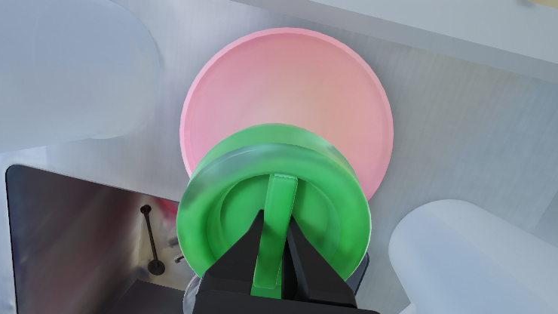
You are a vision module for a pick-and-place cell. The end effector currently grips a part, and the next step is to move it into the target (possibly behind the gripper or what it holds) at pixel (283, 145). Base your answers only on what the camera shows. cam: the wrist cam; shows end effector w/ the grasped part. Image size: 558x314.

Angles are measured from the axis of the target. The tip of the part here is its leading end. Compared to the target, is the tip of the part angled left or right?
Left.

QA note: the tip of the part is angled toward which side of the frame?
Left

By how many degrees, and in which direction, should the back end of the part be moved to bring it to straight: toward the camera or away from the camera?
4°, toward the camera

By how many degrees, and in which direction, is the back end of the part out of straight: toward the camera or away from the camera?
4°, away from the camera

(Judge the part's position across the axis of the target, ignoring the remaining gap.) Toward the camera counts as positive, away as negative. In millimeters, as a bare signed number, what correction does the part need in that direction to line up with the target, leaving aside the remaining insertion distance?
36.9

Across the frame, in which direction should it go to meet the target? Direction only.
right

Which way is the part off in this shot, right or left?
It's off to the left.

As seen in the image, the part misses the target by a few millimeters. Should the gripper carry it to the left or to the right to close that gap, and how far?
To the right, 3.0 mm
